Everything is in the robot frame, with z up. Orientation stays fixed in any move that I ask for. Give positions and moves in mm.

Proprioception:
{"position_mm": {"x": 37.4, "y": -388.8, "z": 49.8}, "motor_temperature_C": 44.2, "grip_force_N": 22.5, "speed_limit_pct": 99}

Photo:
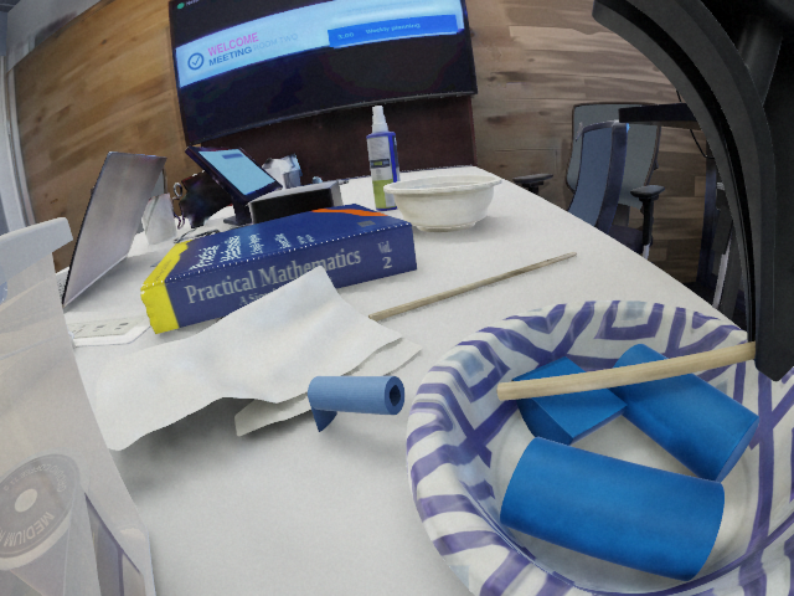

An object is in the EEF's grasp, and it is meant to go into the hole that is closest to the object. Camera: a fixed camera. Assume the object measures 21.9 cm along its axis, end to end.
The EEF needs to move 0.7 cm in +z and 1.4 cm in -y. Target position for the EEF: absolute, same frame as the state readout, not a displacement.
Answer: {"x": 37.4, "y": -402.8, "z": 56.8}
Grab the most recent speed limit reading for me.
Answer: 99%
